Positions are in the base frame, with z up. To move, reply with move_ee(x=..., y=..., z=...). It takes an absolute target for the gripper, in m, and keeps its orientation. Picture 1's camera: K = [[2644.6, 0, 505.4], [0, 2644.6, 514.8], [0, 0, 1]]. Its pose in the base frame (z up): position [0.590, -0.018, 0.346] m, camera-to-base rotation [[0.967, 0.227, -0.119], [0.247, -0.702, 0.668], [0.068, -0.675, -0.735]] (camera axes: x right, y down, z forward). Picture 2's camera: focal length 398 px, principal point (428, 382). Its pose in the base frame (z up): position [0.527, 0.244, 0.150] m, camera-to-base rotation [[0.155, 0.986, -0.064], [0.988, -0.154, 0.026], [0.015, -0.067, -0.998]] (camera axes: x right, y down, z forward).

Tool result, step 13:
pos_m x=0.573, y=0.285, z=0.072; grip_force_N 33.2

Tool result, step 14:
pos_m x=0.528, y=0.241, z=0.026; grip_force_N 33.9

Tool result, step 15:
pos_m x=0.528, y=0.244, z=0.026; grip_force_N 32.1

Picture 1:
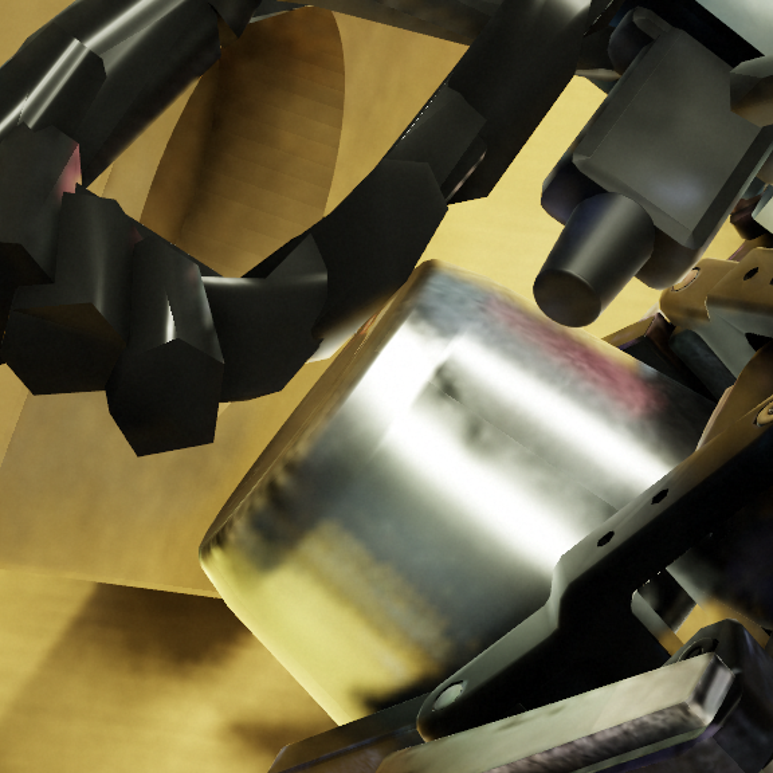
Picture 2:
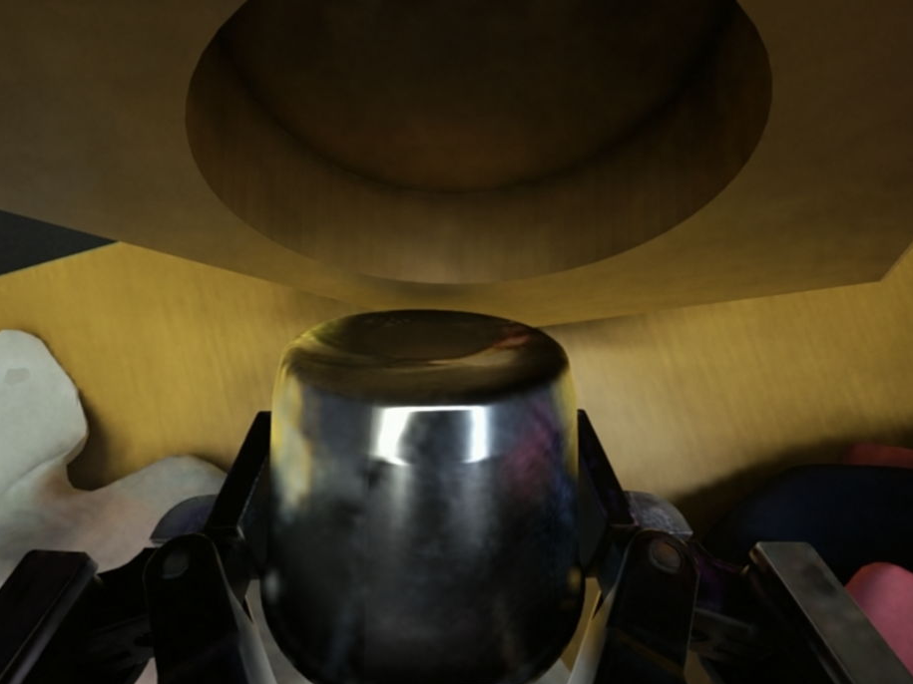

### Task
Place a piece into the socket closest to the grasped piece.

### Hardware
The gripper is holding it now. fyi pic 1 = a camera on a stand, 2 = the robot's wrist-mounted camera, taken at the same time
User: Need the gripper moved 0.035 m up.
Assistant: move_ee(x=0.528, y=0.244, z=0.061)

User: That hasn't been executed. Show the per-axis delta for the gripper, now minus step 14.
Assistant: x=0.000, y=0.003, z=0.000

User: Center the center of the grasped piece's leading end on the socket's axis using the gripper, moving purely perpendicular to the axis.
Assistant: move_ee(x=0.529, y=0.249, z=0.052)
